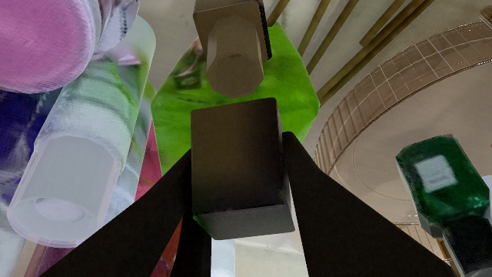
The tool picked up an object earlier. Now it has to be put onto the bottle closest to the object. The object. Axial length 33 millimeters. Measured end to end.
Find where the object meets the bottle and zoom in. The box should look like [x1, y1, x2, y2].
[110, 0, 370, 260]
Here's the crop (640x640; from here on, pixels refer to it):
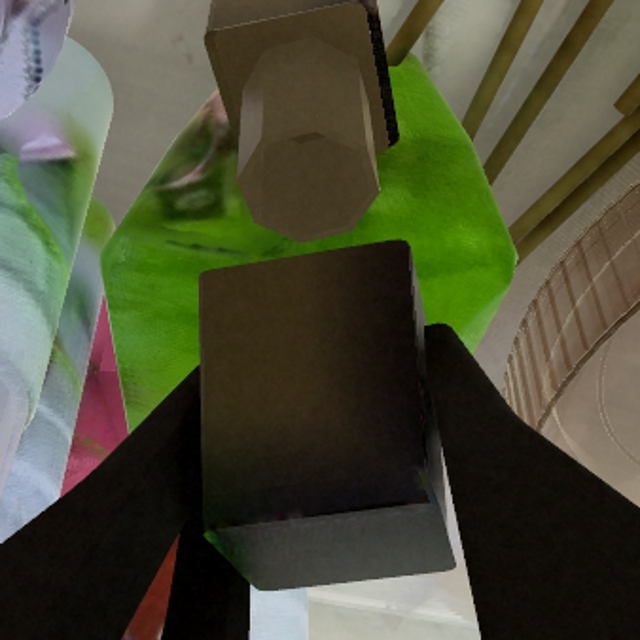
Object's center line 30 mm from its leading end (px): [337, 525]
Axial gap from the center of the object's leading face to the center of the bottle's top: 32 mm
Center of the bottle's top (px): [308, 186]
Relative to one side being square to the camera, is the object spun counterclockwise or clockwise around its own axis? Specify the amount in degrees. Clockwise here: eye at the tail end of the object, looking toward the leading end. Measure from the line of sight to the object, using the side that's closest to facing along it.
Counterclockwise, 10 degrees
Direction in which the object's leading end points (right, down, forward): [-0.06, -0.86, 0.51]
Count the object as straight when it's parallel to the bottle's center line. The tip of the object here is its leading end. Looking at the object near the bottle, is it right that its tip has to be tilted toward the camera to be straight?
No
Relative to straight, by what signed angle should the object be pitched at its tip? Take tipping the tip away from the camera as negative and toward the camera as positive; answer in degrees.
-15°
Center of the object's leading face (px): [324, 318]
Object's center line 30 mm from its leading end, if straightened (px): [332, 493]
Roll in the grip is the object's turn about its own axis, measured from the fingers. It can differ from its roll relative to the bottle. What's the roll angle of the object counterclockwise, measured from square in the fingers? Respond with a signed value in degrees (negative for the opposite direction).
0
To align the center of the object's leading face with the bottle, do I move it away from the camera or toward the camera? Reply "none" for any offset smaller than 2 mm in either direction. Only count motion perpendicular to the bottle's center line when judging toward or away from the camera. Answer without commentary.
none
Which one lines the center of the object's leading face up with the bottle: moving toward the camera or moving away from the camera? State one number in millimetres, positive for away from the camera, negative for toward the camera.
0
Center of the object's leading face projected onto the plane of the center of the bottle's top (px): [318, 187]
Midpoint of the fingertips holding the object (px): [331, 376]
